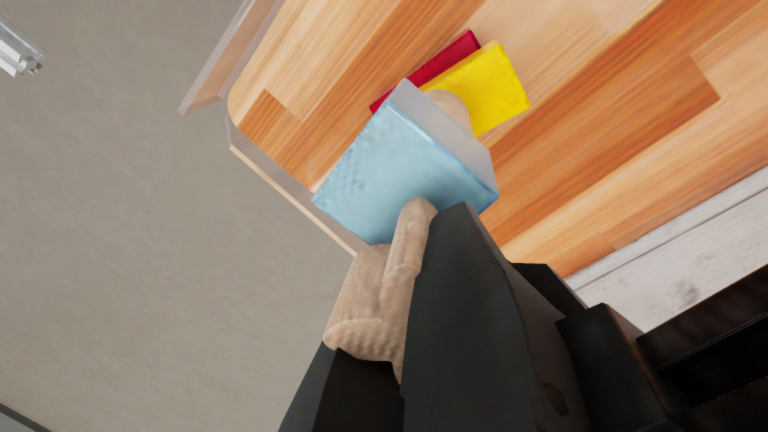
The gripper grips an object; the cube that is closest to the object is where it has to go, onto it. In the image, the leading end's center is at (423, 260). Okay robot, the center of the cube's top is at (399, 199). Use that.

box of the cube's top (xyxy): [306, 98, 502, 278]
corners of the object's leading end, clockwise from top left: (413, 189), (505, 258), (432, 319), (349, 263)
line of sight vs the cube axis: 28°
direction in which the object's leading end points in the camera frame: [0.16, -0.47, 0.87]

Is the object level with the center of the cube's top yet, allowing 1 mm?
yes
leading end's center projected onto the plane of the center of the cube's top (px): (424, 259)

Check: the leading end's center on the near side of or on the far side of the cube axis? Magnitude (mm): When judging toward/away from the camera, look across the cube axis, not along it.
far side, 14.2 mm

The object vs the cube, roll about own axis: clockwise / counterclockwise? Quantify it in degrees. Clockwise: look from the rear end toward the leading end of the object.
counterclockwise, 2°

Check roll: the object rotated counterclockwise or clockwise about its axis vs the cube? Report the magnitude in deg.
counterclockwise, 2°

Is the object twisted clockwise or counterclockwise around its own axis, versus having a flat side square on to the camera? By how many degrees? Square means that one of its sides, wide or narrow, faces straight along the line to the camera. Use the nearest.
clockwise, 33°
